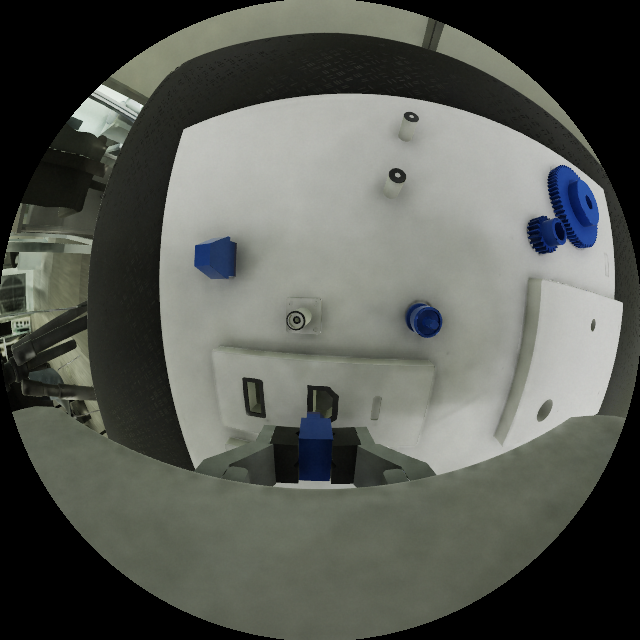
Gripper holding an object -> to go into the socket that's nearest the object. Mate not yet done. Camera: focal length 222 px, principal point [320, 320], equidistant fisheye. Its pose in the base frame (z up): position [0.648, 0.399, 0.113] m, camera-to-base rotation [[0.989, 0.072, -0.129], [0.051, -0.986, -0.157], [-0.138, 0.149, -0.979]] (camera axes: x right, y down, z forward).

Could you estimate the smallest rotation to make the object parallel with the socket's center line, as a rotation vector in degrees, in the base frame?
[6, -9, 0]

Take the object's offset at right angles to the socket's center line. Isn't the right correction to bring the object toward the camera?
Yes

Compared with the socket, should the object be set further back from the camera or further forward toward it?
Further forward

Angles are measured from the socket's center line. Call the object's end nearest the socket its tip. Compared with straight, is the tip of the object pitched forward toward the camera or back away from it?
The tip is pitched back away from the camera.

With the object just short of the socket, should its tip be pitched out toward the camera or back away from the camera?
Out toward the camera

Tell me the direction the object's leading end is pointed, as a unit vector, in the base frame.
[-0.15, -0.10, -0.98]

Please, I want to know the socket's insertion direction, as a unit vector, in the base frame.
[0.00, 0.00, -1.00]

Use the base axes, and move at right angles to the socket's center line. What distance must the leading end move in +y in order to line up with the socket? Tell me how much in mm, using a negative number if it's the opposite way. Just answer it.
4.5
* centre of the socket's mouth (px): [322, 406]
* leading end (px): [315, 427]
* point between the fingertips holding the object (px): [315, 440]
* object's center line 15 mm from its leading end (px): [315, 445]
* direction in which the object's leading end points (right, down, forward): [-0.02, -0.05, 1.00]
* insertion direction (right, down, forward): [0.14, -0.15, 0.98]
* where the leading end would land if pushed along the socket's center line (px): [318, 413]
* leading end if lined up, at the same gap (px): [318, 419]
